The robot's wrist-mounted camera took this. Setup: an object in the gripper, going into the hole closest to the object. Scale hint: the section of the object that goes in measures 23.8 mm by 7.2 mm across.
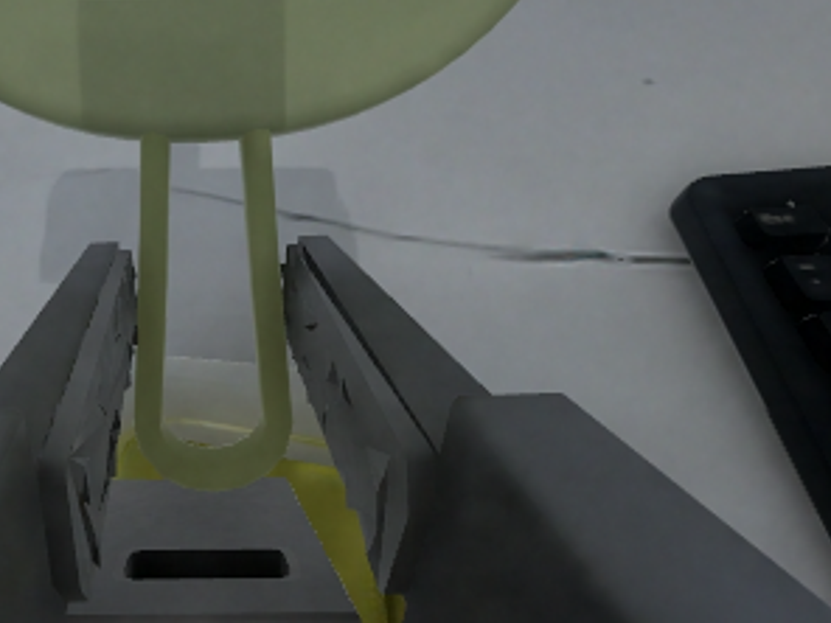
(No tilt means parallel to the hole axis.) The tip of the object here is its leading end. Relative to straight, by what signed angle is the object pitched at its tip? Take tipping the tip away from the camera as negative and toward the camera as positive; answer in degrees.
-14°
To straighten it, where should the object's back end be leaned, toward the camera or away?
It should be leaned away from the camera.
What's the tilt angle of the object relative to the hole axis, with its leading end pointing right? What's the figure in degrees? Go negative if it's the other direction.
0
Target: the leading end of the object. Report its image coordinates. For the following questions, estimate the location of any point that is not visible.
x=214, y=482
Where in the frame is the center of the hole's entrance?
x=206, y=563
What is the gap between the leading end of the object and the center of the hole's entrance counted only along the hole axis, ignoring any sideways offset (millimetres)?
11.6 mm
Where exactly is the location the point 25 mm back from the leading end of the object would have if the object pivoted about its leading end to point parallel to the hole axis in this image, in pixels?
x=210, y=316
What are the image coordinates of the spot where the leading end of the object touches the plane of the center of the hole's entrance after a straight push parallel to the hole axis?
x=216, y=565
